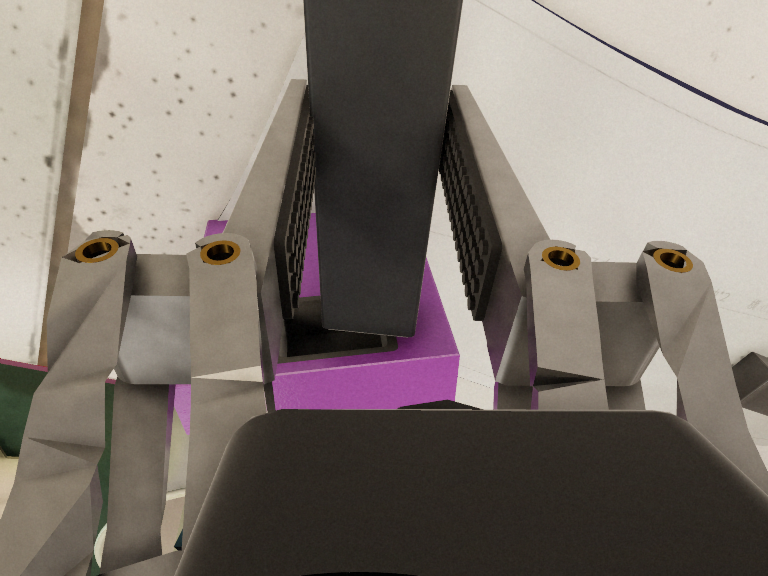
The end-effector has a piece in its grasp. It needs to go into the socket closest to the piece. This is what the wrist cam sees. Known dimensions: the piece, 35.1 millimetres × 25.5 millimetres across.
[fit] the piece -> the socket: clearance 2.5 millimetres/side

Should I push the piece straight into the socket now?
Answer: No. Tilt the piece's back end 3 deg left and 7 deg away from the camera, pivoting on its leading end. Twist it 13 deg counterclockwise, as seen from its back end. Move the piece 16 mm left and 3 mm towards the camera. Then guide it straight in.
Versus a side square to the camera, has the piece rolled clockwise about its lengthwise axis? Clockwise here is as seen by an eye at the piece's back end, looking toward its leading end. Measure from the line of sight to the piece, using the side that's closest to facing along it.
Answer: yes
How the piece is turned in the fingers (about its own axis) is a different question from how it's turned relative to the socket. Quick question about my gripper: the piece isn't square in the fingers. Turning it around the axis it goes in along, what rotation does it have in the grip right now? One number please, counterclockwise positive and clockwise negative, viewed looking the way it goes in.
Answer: -7°
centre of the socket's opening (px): (331, 323)
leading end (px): (371, 309)
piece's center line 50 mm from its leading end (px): (376, 205)
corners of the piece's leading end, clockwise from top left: (332, 282), (417, 291), (414, 339), (321, 330)
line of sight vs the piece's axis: 42 deg
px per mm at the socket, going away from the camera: 1.8
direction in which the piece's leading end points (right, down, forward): [-0.05, 0.70, 0.71]
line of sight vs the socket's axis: 47 deg
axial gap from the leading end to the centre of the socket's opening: 3 mm
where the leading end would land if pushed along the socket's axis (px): (371, 316)
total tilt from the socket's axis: 7 deg
